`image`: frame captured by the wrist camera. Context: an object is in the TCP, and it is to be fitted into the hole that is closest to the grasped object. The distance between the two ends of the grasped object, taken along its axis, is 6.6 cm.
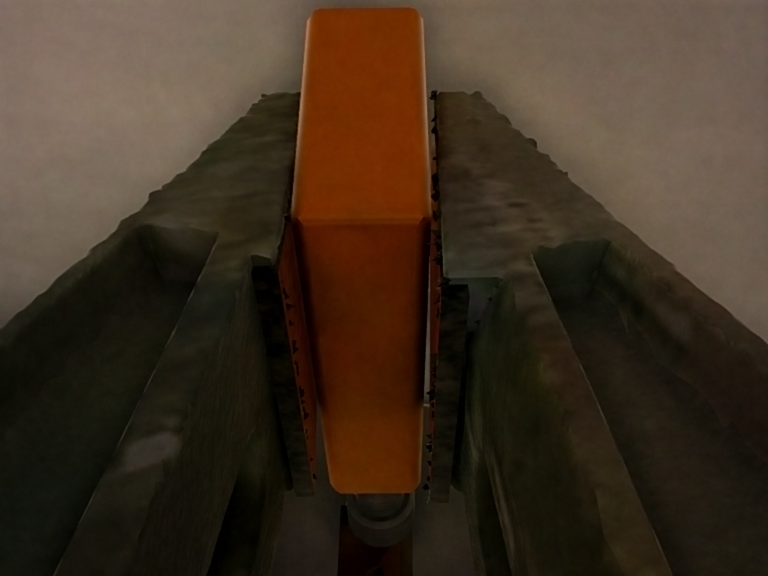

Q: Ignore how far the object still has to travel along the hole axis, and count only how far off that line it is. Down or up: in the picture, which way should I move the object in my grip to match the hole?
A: down
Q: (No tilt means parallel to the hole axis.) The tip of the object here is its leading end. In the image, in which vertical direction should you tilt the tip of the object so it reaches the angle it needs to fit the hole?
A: Down
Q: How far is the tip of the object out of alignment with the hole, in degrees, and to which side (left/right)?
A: 15 degrees, right
